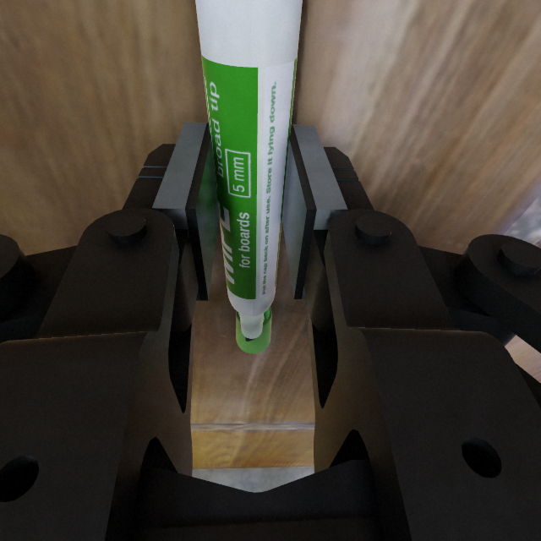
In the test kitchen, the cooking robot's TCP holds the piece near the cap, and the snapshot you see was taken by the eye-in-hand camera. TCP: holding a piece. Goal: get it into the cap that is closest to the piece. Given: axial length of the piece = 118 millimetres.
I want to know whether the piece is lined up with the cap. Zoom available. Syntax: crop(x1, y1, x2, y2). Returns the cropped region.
crop(170, 280, 330, 440)
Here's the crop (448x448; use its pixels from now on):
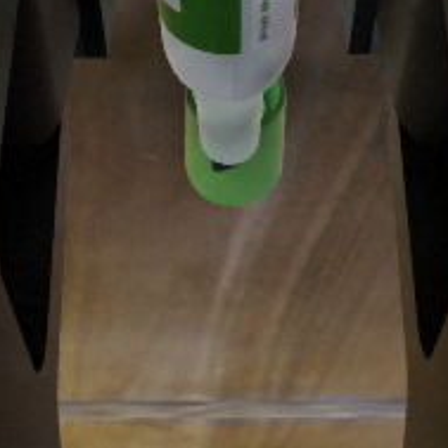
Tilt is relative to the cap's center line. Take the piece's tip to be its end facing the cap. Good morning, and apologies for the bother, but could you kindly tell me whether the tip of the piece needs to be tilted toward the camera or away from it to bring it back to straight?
Away
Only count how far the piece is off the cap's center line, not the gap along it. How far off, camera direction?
15 mm too close to the camera.
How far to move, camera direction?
15 mm away from the camera.
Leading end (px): [223, 168]
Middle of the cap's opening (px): [236, 89]
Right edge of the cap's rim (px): [279, 90]
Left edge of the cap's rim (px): [192, 89]
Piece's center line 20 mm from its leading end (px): [222, 84]
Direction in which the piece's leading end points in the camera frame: [-0.04, 0.69, 0.72]
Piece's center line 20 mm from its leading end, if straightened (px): [224, 94]
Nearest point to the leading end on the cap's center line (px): [236, 82]
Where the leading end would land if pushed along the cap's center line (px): [223, 174]
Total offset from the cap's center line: 15 mm
